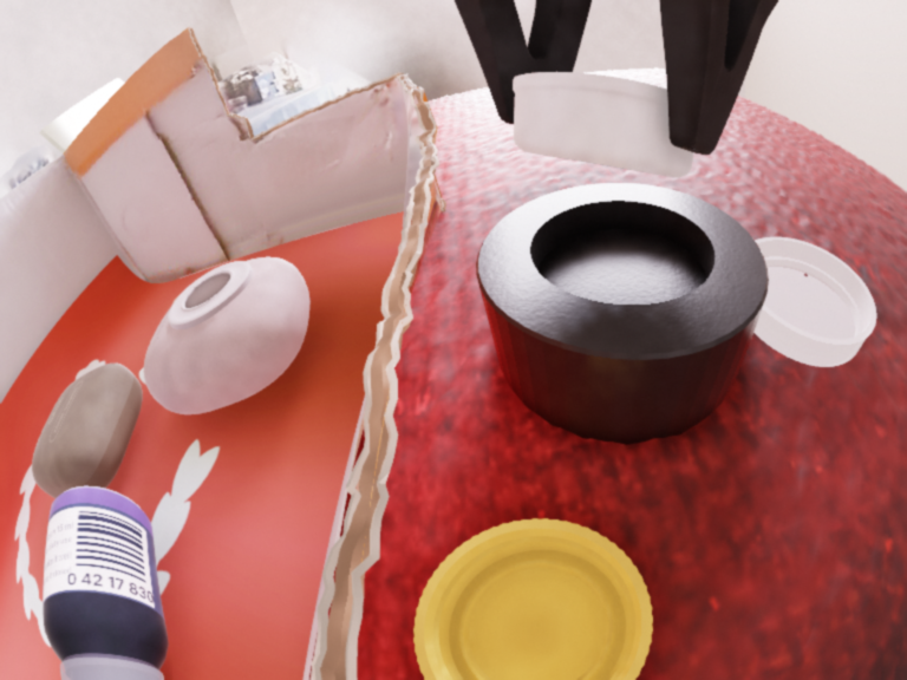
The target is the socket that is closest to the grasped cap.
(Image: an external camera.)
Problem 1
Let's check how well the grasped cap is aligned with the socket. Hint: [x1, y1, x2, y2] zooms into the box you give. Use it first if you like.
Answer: [450, 0, 860, 410]
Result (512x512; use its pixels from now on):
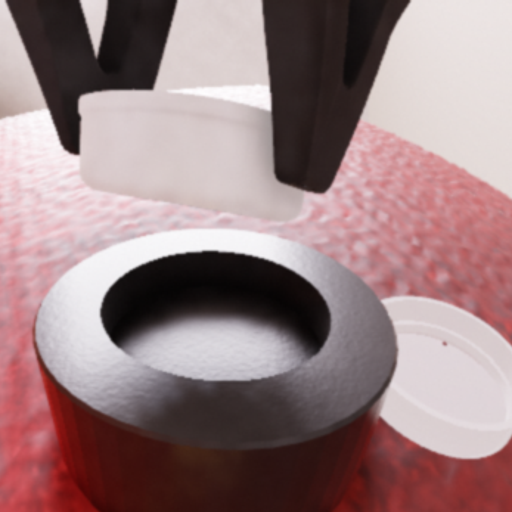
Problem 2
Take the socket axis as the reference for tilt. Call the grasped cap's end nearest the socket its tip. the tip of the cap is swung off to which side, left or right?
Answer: left
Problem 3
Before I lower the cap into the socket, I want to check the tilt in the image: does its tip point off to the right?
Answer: No
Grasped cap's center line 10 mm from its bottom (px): [196, 136]
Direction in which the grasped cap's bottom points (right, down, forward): [-0.03, 0.86, 0.51]
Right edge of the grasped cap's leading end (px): [295, 222]
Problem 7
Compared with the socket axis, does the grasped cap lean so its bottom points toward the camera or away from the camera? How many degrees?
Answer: Toward, 18°
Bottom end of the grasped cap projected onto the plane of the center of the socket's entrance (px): [194, 294]
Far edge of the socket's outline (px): [212, 250]
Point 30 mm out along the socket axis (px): [206, 119]
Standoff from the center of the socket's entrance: 1.68 cm
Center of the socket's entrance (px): [215, 303]
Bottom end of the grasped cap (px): [189, 200]
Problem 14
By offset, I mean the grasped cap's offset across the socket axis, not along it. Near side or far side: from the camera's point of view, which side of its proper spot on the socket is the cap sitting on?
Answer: Far side
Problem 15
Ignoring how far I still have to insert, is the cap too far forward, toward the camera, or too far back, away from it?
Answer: It's too far back.
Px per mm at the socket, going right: 6.0
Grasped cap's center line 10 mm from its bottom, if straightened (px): [183, 137]
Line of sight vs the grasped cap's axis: 87°
